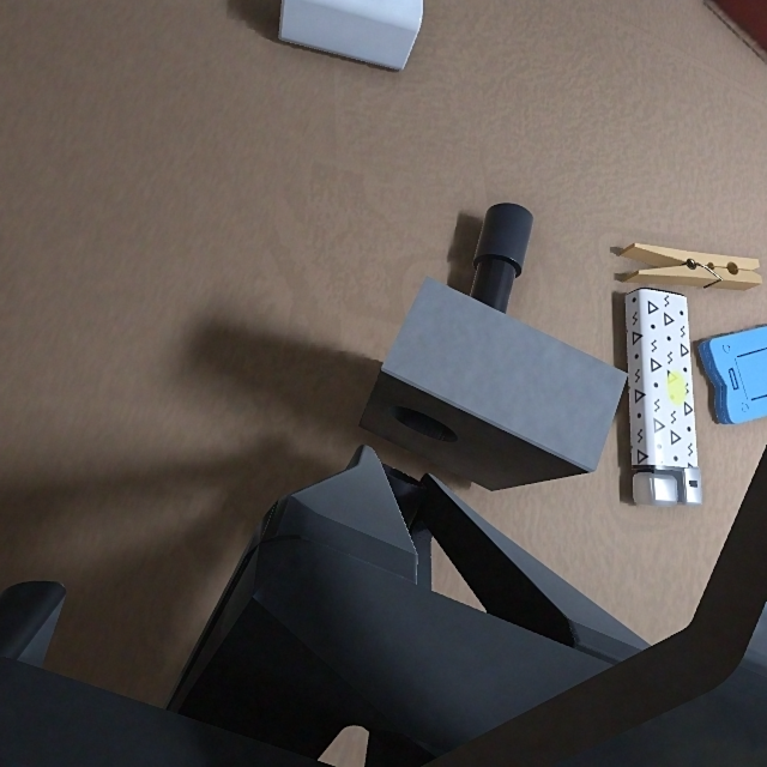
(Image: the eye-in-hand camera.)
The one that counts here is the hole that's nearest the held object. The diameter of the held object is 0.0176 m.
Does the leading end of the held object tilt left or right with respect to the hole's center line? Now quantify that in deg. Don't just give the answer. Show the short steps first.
Leading end at (397, 473)
10 mm back along its center line: (381, 508)
If it were straight, that would be at (381, 508)
The difference has a component of 0.1 px left
At about 3.81 px/mm, that's 0.1 / 3.81 = 0.0 mm
Its tail end leans asin(0.0 / 10) = 0° that way
=> 0°

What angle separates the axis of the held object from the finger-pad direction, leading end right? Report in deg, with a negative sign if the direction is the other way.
-1

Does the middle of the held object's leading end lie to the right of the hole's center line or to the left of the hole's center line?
left

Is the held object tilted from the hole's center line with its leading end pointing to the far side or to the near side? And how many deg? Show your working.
If it were straight, the held object would be seen about 82° from end-on
It's seen about 97° from end-on
Its tail end leans 97 - 82 = 15° to the far side, so its leading end points to the near side
=> near side, 15°

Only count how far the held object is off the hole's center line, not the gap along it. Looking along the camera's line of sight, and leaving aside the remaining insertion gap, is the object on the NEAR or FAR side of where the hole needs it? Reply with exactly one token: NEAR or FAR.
FAR

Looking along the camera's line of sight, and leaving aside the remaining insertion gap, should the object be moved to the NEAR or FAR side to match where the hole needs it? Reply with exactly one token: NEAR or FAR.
NEAR

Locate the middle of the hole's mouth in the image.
(422, 424)

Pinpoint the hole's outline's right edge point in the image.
(457, 440)

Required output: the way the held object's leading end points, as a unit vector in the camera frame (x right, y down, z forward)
[0.42, -0.91, 0.02]

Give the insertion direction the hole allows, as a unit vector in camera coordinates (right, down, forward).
[0.42, -0.86, 0.29]

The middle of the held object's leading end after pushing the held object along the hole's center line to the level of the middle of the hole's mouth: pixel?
(416, 431)

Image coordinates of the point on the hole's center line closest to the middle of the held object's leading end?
(402, 469)
